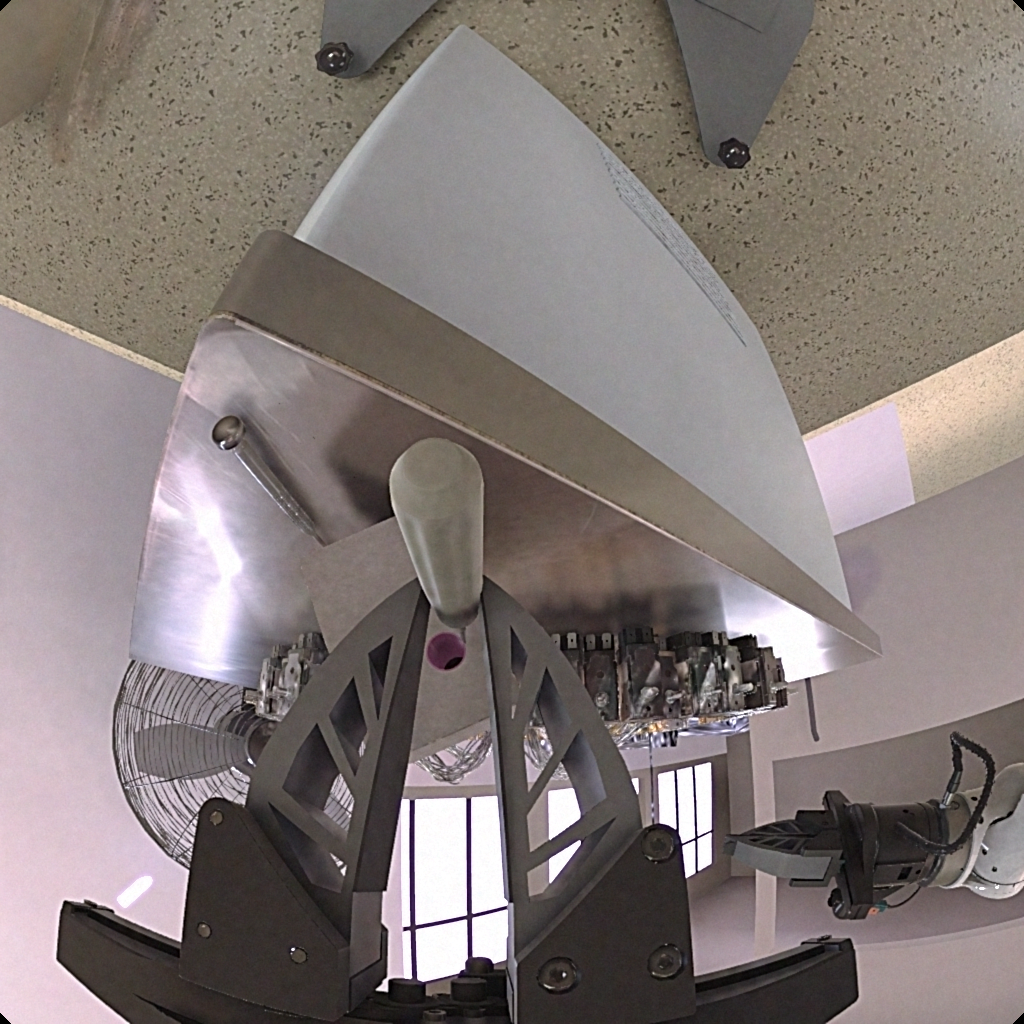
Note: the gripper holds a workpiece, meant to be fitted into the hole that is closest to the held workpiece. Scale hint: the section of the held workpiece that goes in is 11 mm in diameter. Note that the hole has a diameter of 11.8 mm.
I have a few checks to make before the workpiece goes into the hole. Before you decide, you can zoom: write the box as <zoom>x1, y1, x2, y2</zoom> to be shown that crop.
<zoom>400, 590, 530, 720</zoom>
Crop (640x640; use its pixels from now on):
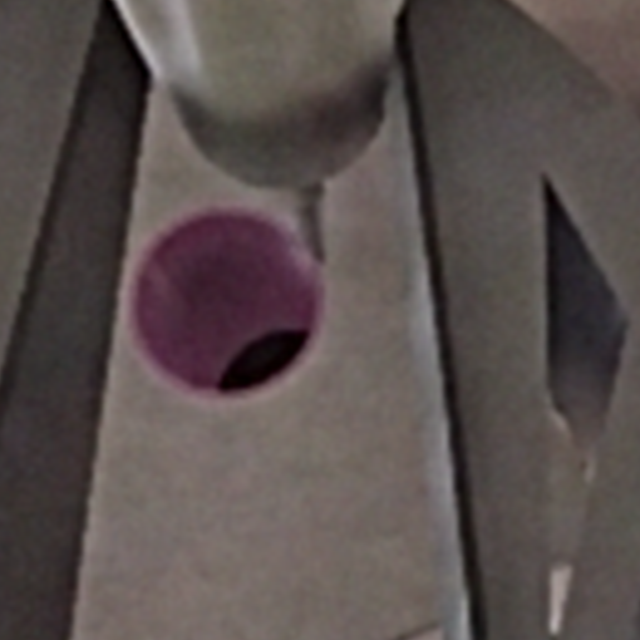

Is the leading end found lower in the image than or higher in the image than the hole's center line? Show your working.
Leading end at (314, 256), hole at (225, 302)
Gap along the axis ≈ 1.5 mm
Pushed straight in, it lands at (316, 261)
Its miss has a component of 42.7 px up in the image
Scale that way ≈ 15.07 px/mm
Offset = 42.7 / 15.07 = 2.8 mm
Final answer: higher

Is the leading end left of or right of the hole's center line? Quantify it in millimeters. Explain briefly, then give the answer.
Leading end at (314, 256), hole at (225, 302)
Gap along the axis ≈ 1.5 mm
Pushed straight in, it lands at (316, 261)
Its miss has a component of 89.4 px right
Scale that way ≈ 15.46 px/mm
Offset = 89.4 / 15.46 = 5.8 mm
Final answer: right, 5.8 mm
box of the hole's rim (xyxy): [135, 214, 316, 391]
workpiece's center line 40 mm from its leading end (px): (278, 65)
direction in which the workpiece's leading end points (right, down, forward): [-0.05, 0.48, 0.88]
